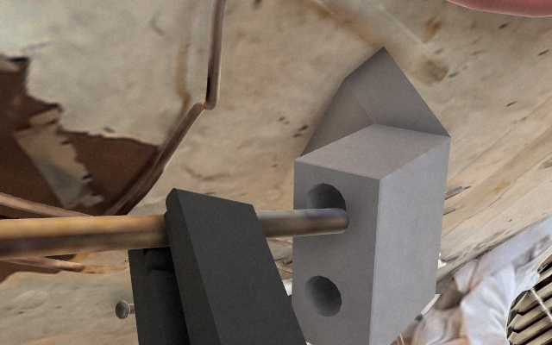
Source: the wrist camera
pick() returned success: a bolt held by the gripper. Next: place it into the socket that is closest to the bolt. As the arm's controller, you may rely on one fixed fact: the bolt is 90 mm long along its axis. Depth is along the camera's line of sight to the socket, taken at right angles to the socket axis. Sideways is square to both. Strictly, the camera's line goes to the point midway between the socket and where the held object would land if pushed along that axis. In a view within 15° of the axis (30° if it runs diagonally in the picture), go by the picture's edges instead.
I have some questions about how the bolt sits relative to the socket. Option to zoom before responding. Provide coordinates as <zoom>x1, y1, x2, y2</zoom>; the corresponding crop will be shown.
<zoom>250, 160, 410, 320</zoom>
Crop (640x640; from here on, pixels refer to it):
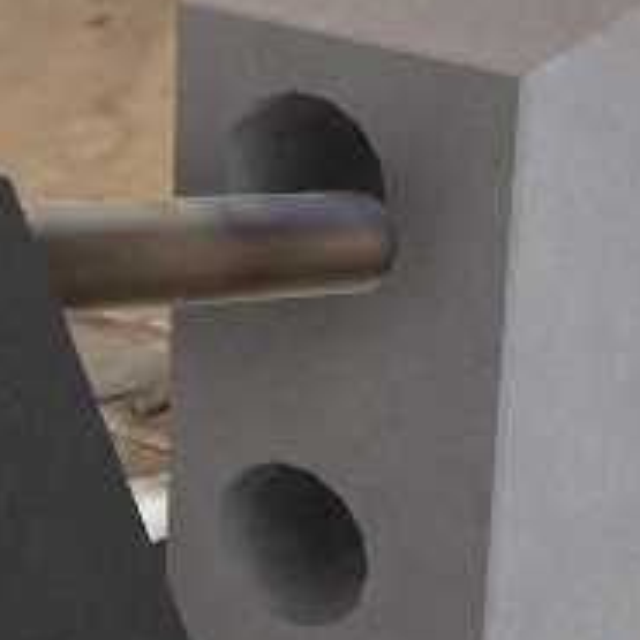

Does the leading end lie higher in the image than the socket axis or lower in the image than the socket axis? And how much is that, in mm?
Lower, 4.8 mm

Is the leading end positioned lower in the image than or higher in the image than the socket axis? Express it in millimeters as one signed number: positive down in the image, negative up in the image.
4.8

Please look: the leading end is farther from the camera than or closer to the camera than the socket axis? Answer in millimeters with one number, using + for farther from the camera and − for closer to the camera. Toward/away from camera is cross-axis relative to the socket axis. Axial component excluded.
-2.6

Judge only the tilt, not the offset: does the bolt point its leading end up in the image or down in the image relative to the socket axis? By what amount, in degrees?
Down, 18°

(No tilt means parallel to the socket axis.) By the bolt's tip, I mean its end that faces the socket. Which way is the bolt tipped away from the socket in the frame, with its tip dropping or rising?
dropping
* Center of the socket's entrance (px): x=304, y=181
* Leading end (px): x=369, y=241
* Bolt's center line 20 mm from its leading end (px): x=123, y=255
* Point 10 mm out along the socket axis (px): x=209, y=236
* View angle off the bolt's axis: 38°
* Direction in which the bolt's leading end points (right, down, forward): [0.70, 0.02, 0.72]
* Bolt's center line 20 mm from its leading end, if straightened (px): x=171, y=368
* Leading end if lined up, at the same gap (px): x=292, y=188
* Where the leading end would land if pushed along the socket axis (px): x=380, y=233
